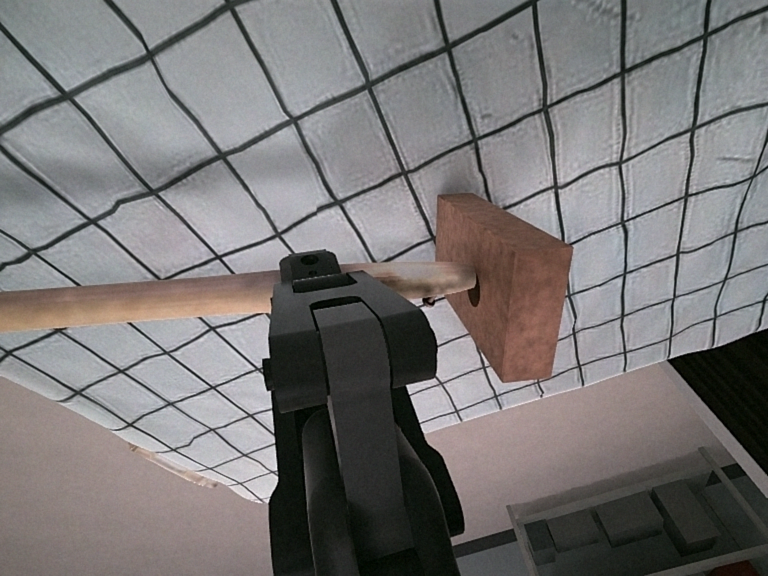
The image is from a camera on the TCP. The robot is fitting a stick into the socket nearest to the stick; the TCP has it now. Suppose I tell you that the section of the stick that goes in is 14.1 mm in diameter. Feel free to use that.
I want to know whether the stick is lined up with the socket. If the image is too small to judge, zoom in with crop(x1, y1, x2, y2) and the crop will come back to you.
crop(370, 200, 530, 360)
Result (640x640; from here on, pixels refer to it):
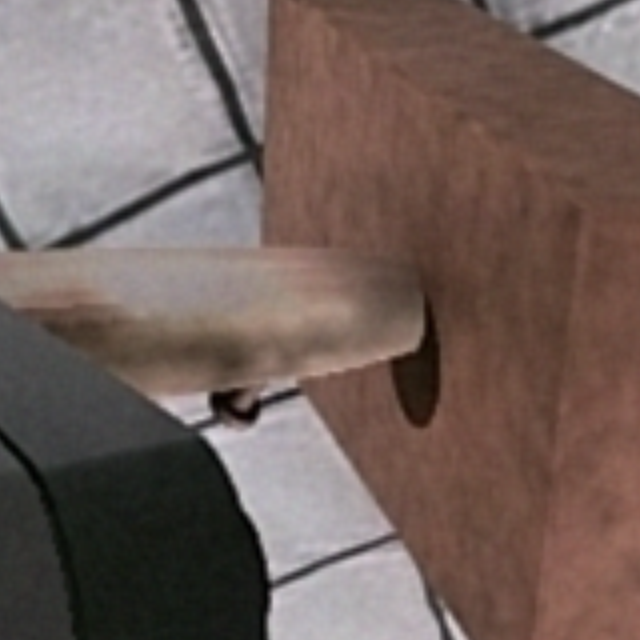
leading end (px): [408, 303]
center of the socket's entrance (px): [413, 353]
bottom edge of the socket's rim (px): [419, 430]
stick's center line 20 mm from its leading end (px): [227, 317]
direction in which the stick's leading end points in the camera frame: [0.99, -0.08, 0.11]
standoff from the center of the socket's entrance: 1.7 mm
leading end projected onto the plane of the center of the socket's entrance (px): [424, 302]
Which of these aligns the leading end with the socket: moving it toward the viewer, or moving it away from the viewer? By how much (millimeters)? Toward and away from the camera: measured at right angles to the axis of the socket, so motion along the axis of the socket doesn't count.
4.8 mm away
